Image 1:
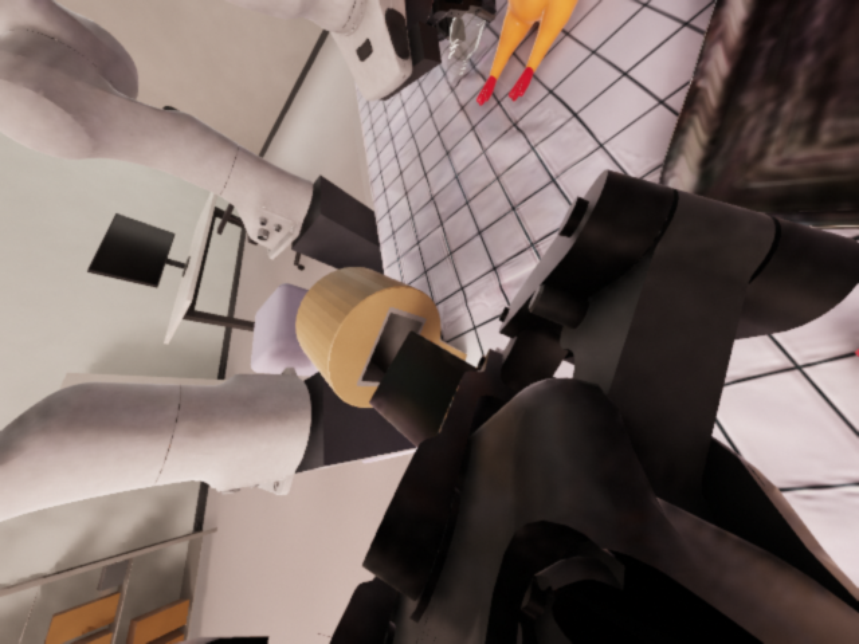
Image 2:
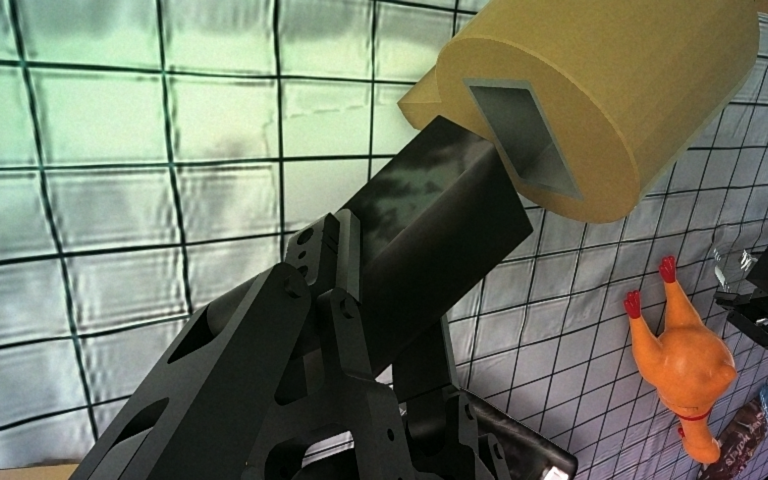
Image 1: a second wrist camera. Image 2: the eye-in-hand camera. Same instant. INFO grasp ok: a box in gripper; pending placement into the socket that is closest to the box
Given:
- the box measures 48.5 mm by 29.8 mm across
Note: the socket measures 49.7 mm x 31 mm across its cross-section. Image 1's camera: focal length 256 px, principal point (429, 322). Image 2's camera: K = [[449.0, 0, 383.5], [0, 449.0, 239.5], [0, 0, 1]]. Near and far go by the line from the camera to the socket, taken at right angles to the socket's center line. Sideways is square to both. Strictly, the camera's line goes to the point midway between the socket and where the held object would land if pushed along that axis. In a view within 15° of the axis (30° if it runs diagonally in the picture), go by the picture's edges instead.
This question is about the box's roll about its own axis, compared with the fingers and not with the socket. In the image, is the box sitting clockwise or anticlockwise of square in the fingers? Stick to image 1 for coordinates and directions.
clockwise
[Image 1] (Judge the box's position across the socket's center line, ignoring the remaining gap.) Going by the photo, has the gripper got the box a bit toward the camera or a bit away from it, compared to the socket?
A bit toward the camera, 3.1 mm.
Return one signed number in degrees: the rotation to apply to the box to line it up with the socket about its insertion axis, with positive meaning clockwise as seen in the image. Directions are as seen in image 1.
-10
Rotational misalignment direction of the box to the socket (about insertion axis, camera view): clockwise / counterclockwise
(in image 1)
clockwise
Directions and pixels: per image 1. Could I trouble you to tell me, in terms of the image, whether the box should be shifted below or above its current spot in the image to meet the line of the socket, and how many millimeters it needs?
Above, 6.1 mm
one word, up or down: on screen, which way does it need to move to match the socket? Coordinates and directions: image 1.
up
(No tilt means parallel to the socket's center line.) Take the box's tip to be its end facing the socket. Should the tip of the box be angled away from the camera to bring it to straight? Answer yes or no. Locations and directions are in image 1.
yes
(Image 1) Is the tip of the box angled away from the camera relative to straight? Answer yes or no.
no
